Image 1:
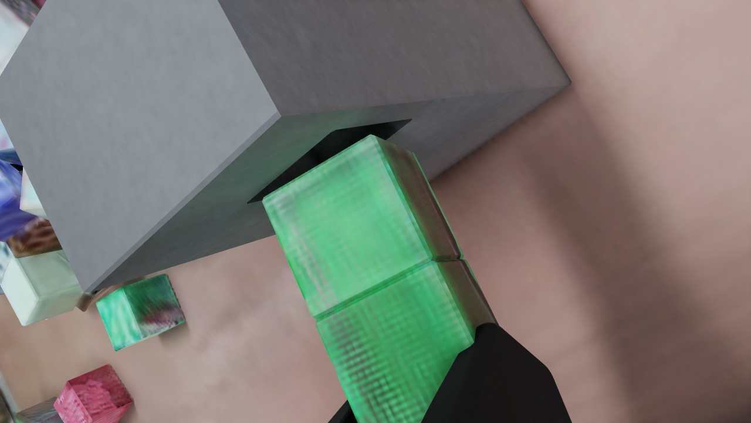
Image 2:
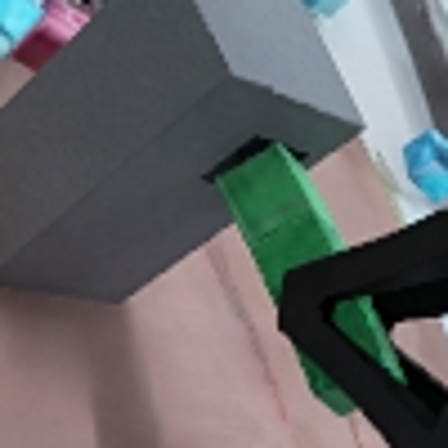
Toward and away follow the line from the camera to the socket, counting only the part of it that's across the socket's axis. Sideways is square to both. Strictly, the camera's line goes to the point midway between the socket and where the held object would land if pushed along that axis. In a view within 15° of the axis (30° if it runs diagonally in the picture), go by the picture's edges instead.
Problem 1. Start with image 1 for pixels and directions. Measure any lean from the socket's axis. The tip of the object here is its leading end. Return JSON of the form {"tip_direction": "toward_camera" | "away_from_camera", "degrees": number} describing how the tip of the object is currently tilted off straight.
{"tip_direction": "away_from_camera", "degrees": 4}

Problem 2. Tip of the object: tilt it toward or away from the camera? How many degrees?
Toward, 4°

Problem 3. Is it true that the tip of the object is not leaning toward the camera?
Yes

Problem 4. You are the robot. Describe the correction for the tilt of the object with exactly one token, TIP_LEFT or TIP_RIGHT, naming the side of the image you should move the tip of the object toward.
TIP_LEFT
